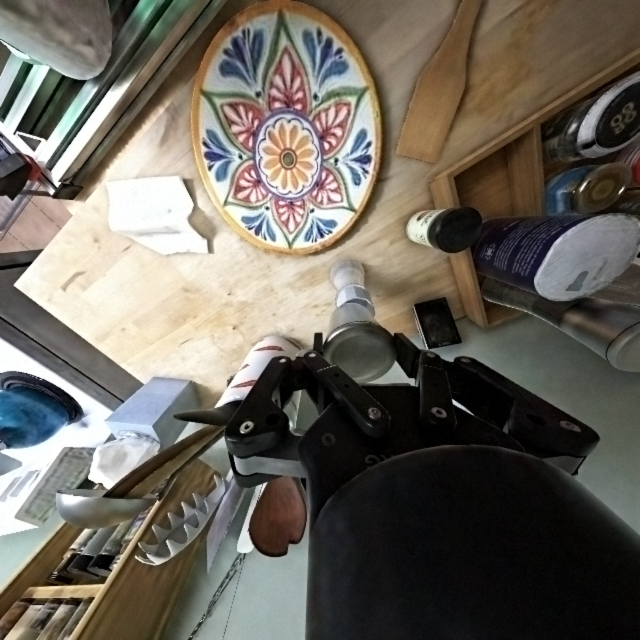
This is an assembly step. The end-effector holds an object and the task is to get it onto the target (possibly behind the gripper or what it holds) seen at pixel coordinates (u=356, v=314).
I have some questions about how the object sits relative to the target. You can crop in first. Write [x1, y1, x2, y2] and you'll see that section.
[310, 270, 410, 370]
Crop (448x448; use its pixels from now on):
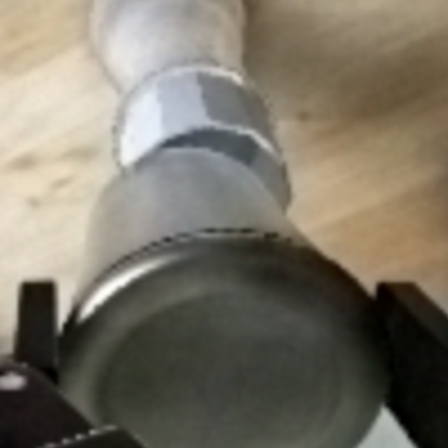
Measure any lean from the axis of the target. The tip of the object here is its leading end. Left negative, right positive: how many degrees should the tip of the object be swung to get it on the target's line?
2°
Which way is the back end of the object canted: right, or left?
It's canted right.
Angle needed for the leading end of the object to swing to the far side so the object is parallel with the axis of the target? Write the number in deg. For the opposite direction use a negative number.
+1
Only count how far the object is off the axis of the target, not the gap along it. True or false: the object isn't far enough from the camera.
False
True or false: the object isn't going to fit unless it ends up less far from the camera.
True
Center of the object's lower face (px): (179, 233)
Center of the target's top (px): (207, 199)
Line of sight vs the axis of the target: 27°
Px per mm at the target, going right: 4.0
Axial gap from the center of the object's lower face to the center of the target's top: 4.4 mm
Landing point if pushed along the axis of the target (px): (178, 225)
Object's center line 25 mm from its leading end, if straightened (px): (188, 286)
